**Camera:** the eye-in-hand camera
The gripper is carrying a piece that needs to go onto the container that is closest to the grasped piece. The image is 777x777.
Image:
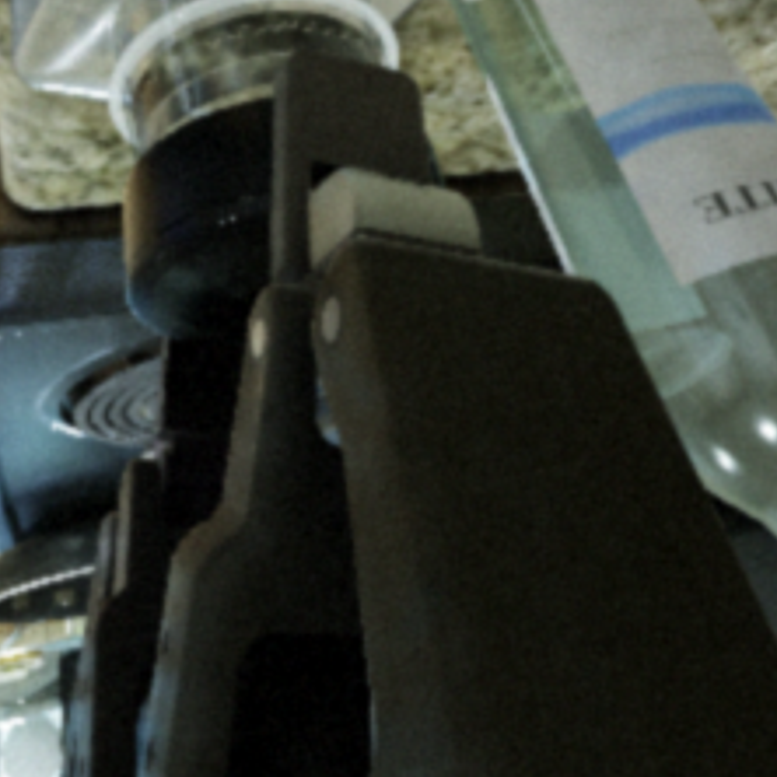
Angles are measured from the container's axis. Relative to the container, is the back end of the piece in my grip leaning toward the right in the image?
No
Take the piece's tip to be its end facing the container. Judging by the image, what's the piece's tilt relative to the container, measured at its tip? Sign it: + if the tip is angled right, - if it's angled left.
4°
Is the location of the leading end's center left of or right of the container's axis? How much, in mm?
right, 0.2 mm
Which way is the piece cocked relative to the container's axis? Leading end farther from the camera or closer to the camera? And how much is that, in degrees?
farther, 1 degree
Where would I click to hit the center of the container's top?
(274, 159)
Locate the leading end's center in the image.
(281, 185)
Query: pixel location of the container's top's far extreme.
(288, 219)
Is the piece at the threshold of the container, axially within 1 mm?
no
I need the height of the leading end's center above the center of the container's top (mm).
5.3 mm
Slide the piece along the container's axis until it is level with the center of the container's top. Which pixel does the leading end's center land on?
(275, 159)
